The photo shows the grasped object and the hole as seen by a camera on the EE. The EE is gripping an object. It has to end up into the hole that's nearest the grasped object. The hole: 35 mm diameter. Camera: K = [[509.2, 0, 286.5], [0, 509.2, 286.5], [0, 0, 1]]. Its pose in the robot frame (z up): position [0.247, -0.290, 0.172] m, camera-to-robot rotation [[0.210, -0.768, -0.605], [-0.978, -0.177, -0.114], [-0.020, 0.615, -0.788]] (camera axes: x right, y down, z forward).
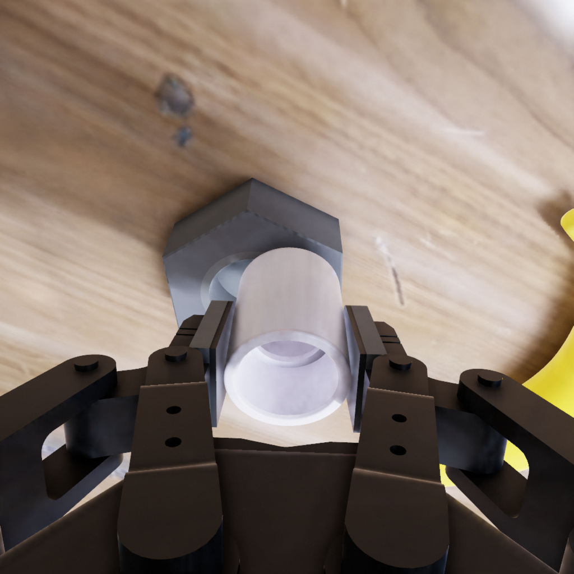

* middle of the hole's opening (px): (255, 297)
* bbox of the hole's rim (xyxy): [209, 259, 302, 331]
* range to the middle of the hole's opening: 19.2 cm
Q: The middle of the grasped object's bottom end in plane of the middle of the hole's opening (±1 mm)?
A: no
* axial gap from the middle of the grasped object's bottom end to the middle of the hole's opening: 14.0 mm
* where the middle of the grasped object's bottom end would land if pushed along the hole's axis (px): (290, 266)
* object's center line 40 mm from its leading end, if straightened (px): (287, 381)
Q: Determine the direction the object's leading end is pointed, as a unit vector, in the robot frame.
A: [-0.09, -0.02, -1.00]
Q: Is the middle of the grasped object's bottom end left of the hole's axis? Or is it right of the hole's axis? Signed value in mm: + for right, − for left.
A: 11.8
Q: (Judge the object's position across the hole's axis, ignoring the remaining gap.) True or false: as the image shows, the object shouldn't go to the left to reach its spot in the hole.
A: False
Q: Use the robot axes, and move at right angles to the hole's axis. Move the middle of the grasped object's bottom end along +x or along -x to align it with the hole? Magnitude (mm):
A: -x, 16.7 mm
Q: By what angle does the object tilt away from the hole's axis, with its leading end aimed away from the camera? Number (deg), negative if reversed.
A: 5
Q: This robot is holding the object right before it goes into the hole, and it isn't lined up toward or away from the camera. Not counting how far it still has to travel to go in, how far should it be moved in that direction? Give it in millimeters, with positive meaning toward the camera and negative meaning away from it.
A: -15.2 mm
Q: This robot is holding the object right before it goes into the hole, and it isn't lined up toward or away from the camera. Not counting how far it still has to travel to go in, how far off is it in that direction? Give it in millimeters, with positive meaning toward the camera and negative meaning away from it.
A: +15.2 mm
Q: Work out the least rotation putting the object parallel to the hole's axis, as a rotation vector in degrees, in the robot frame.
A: [1, -5, 0]
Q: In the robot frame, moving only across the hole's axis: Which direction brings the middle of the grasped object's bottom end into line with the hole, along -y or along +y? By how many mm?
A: +y, 9.6 mm
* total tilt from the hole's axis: 5°
